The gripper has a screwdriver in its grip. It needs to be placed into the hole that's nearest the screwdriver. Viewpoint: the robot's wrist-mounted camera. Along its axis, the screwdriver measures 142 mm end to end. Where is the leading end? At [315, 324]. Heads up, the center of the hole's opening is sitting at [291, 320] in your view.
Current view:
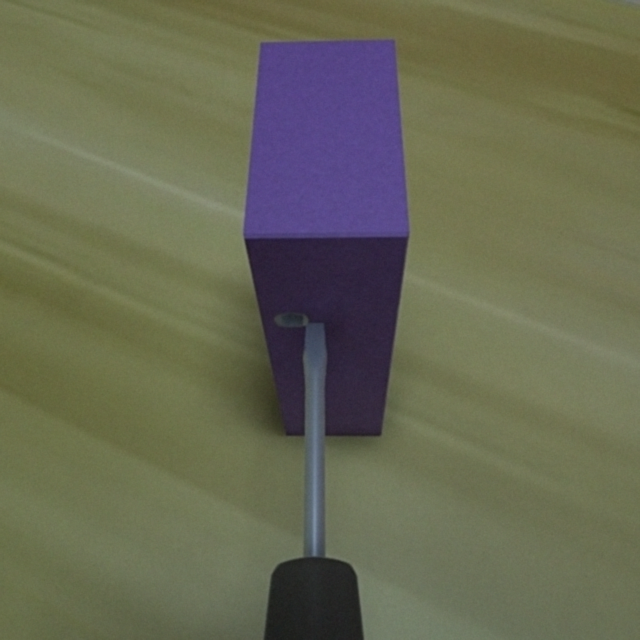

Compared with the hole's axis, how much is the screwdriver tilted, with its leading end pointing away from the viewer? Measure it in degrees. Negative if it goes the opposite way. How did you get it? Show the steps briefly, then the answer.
Leading end at [315, 324]
50 mm back along its center line: [314, 597]
If it were straight, that would be at [310, 604]
The difference has a component of 4.9 px toward the viewer
At about 0.95 px/mm, that's 4.9 / 0.95 = 5.2 mm
Its rear end leans asin(5.2 / 50) = 6° that way, so its leading end points away from the viewer
Answer: 6
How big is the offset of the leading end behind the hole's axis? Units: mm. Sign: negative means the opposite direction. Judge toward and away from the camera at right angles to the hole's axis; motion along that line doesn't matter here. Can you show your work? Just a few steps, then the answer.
Leading end at [315, 324], hole at [291, 320]
Gap along the axis ≈ 2.3 mm
Pushed straight in, it lands at [315, 313]
Its miss has a component of 7.2 px toward the viewer
Scale that way ≈ 2.63 px/mm
Offset = 7.2 / 2.63 = 2.7 mm
Answer: -2.7
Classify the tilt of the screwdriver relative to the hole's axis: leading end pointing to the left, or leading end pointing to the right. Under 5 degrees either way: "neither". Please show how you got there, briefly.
Leading end at [315, 324]
50 mm back along its center line: [314, 597]
If it were straight, that would be at [310, 604]
The difference has a component of 2.8 px to the right
At about 6.66 px/mm, that's 2.8 / 6.66 = 0.4 mm
Its rear end leans asin(0.4 / 50) = 0° that way
Answer: neither
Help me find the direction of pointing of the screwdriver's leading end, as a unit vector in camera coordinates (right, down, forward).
[0.00, -0.80, 0.60]
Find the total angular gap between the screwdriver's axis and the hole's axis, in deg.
6
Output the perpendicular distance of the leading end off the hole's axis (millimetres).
5.4
